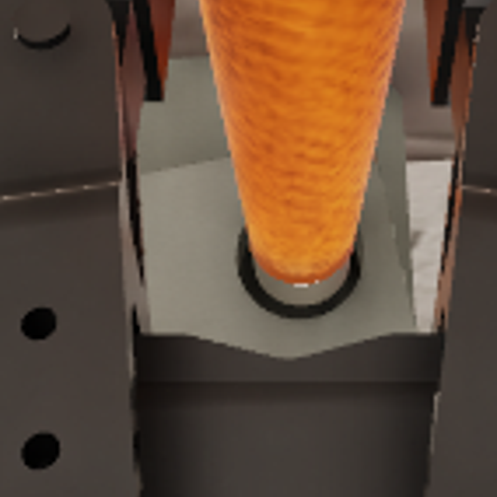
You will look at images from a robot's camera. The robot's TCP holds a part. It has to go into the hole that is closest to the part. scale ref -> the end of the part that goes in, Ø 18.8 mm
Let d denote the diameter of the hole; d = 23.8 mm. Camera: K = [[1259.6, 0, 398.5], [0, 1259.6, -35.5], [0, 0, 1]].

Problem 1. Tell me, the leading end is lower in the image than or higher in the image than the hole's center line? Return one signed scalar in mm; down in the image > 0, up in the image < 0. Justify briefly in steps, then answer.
Leading end at (301, 264), hole at (300, 254)
Gap along the axis ≈ 3.1 mm
Pushed straight in, it lands at (301, 268)
Its miss has a component of 13.9 px down in the image
Scale that way ≈ 5.35 px/mm
Offset = 13.9 / 5.35 = 2.6 mm
Final answer: 2.6
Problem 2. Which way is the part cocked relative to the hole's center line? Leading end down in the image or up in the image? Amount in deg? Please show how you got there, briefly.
Leading end at (301, 264)
50 mm back along its center line: (303, 119)
If it were straight, that would be at (303, 181)
The difference has a component of 63.6 px up in the image
At about 6.35 px/mm, that's 63.6 / 6.35 = 10.0 mm
Its rear end leans asin(10.0 / 50) = 12° that way, so its leading end points down in the image
Final answer: 12° down
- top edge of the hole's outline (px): (302, 192)
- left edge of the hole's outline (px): (236, 253)
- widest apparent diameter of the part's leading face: 94 px
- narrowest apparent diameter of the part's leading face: 86 px
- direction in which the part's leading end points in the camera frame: [-0.06, 0.63, 0.78]
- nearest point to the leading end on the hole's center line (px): (300, 250)
